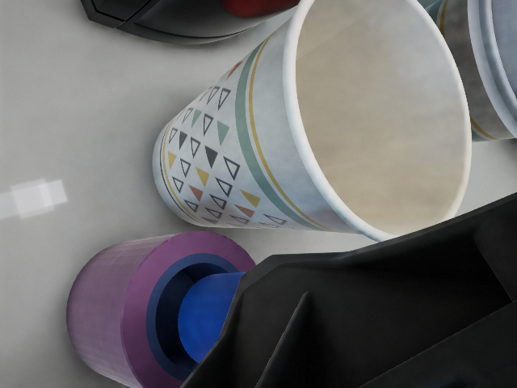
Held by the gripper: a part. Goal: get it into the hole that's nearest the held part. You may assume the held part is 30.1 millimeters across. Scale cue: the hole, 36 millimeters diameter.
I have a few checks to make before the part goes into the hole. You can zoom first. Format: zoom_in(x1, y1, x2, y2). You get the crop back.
zoom_in(90, 168, 310, 388)
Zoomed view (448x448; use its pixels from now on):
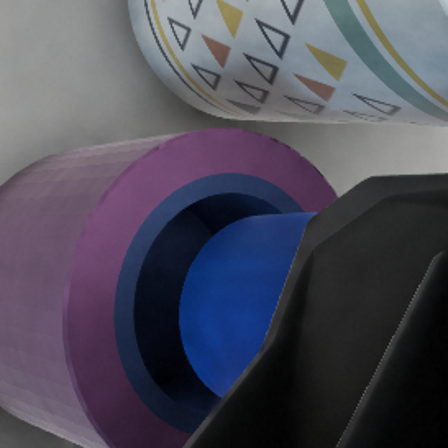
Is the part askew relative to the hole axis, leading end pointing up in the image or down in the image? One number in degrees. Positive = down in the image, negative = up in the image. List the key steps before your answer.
Leading end at (261, 308)
10 mm back along its center line: (293, 312)
If it were straight, that would be at (296, 312)
The difference has a component of 0.3 px up in the image
At about 6.71 px/mm, that's 0.3 / 6.71 = 0.0 mm
Its back end leans asin(0.0 / 10) = 0° that way
Answer: 0
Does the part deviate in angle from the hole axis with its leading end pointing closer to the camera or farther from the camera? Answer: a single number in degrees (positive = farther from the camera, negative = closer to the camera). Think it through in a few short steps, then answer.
Leading end at (261, 308)
10 mm back along its center line: (293, 312)
If it were straight, that would be at (296, 312)
The difference has a component of 3.2 px closer to the camera
At about 5.28 px/mm, that's 3.2 / 5.28 = 0.6 mm
Its back end leans asin(0.6 / 10) = 3° that way, so its leading end points farther from the camera
Answer: 3
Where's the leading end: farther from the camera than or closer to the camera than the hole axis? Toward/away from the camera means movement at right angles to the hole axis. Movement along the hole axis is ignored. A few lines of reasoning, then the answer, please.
Leading end at (261, 308), hole at (230, 301)
Gap along the axis ≈ 7.1 mm
Pushed straight in, it lands at (238, 305)
Its miss has a component of 8.0 px farther from the camera
Scale that way ≈ 5.07 px/mm
Offset = 8.0 / 5.07 = 1.6 mm
Answer: farther
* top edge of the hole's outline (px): (246, 194)
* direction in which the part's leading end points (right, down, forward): [-0.56, 0.15, 0.81]
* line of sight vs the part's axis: 30°
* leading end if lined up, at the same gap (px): (253, 304)
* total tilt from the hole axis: 3°
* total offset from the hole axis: 1.6 mm
